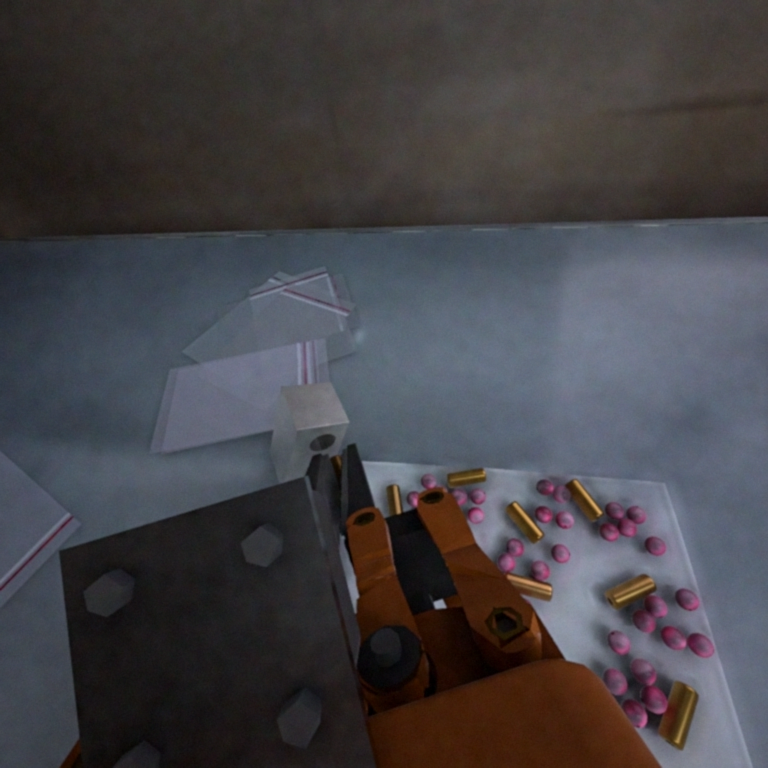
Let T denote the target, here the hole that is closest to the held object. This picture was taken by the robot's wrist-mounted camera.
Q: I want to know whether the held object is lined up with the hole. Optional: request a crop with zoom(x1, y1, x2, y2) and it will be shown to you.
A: zoom(290, 390, 390, 490)
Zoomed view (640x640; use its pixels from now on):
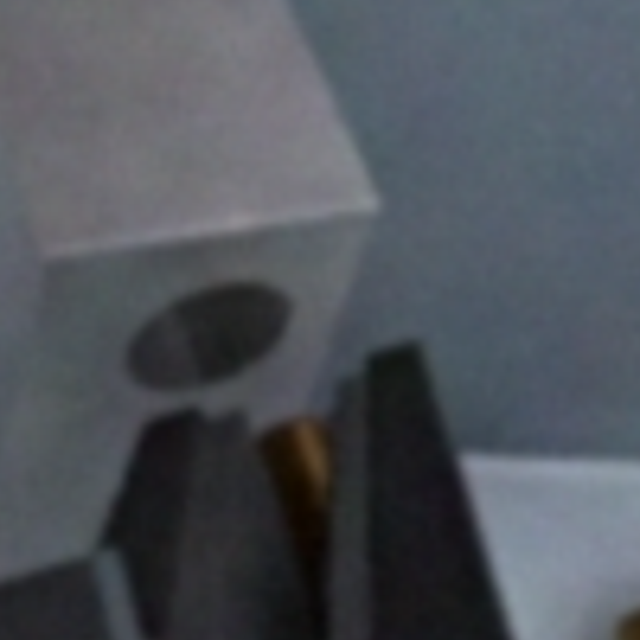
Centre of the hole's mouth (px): (209, 337)
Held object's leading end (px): (283, 439)
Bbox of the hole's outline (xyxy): [124, 280, 292, 392]
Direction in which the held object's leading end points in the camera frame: [-0.40, -0.71, 0.58]
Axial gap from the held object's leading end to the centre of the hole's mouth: 6.0 mm
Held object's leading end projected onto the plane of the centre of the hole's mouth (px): (257, 376)
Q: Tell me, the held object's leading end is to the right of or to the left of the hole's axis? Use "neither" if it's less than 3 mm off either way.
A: neither
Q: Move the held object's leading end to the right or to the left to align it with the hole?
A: Left
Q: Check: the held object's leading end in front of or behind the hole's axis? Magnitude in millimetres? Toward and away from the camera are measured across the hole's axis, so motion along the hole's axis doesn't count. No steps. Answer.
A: Behind, 8.0 mm
